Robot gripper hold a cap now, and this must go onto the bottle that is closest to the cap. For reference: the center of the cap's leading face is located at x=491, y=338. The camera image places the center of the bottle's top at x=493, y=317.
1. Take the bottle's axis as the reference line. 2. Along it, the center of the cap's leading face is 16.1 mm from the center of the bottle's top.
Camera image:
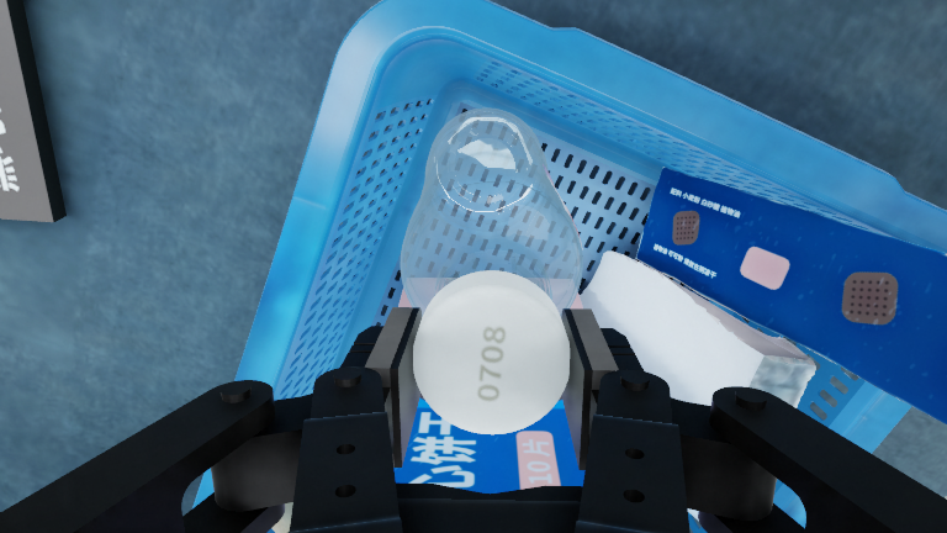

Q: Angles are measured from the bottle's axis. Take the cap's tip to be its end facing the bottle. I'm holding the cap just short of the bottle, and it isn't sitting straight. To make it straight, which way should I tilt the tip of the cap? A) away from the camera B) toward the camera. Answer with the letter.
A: B
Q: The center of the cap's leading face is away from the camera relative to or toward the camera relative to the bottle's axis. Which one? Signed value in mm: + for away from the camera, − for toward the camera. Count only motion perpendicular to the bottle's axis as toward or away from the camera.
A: -2.7
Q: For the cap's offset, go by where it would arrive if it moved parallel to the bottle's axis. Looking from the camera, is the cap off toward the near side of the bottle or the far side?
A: Near side
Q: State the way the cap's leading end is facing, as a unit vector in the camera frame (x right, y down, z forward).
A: [0.03, -0.24, 0.97]
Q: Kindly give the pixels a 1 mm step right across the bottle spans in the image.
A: 3.6
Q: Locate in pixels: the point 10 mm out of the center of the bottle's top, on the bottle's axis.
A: x=494, y=335
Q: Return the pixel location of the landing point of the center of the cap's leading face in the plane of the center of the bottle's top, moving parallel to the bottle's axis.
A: x=490, y=309
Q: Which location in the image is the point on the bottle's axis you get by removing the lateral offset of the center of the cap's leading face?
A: x=495, y=348
